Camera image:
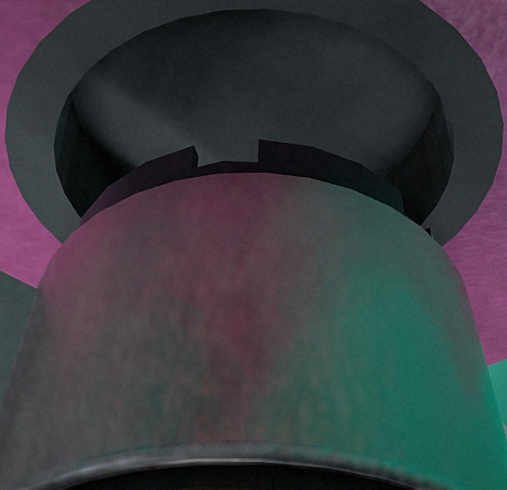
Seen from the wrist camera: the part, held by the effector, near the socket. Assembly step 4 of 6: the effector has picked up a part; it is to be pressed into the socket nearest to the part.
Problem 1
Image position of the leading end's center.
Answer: (253, 292)
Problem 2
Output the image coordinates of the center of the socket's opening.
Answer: (254, 176)
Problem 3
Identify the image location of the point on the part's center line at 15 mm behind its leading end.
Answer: (250, 405)
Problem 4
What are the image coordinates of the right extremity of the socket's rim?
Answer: (450, 176)
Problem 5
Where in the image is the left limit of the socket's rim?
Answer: (57, 176)
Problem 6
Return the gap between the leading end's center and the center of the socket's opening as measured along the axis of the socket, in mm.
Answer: 17.0
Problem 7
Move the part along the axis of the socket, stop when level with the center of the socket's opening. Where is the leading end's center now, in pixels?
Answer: (253, 178)
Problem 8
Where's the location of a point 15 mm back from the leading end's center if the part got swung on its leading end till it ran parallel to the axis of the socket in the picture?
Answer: (253, 419)
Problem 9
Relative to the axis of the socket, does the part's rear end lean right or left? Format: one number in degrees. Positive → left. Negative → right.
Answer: +1
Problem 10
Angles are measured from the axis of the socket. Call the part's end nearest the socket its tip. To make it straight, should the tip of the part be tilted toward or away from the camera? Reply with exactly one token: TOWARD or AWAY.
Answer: TOWARD
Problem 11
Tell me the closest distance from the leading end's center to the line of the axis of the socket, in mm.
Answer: 0.3
